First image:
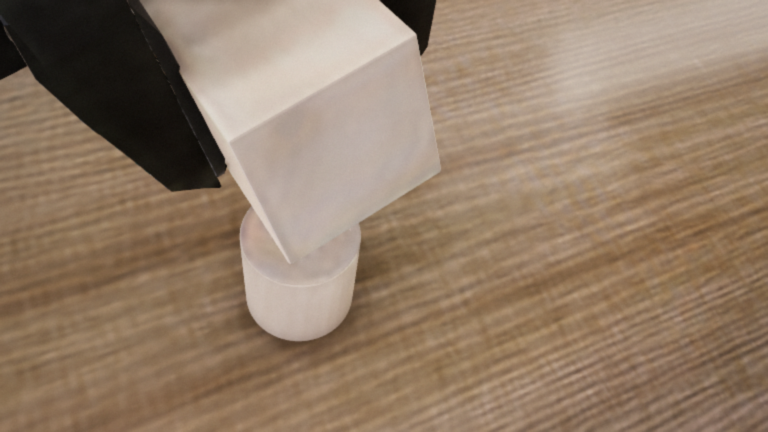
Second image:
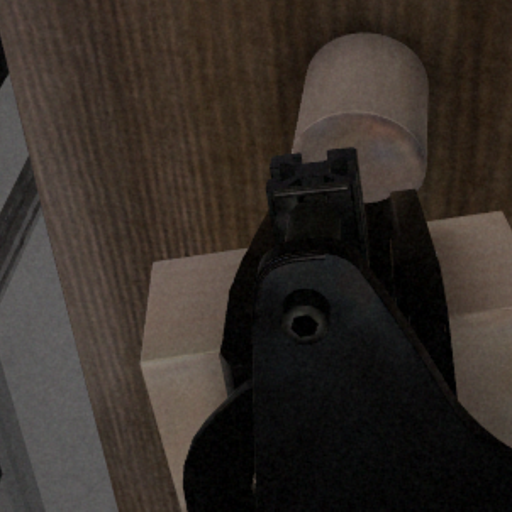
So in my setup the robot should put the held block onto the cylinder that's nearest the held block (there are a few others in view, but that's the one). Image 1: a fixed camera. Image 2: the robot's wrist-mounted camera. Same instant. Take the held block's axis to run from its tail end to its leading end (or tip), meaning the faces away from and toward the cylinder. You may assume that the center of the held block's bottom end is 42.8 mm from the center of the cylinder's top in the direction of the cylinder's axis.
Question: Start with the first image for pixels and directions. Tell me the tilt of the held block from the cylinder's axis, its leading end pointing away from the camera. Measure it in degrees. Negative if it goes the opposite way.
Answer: -4
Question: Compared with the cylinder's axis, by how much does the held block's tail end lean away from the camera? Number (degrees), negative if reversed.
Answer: 4
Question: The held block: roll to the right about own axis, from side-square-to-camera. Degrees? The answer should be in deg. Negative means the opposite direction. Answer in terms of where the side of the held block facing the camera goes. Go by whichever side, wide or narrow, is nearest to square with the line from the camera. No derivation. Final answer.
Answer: 12
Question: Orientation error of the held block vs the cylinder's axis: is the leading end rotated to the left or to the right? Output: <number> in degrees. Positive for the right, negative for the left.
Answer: 16
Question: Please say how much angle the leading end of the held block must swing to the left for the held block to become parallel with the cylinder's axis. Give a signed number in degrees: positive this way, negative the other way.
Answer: 16
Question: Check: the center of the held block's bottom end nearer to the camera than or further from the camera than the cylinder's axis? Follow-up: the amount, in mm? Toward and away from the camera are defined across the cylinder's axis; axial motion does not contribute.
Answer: Nearer, 1 mm
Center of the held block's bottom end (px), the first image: [287, 115]
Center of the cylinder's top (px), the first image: [301, 232]
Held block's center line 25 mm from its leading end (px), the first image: [244, 6]
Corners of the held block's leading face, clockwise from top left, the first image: [162, 67], [285, 4], [445, 174], [290, 266]
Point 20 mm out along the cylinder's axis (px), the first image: [302, 182]
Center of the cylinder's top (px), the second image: [358, 166]
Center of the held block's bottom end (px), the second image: [340, 306]
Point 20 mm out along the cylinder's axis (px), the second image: [351, 231]
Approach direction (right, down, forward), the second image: [0.08, -0.59, 0.80]
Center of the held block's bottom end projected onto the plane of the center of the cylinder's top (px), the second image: [357, 154]
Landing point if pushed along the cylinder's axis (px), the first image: [288, 237]
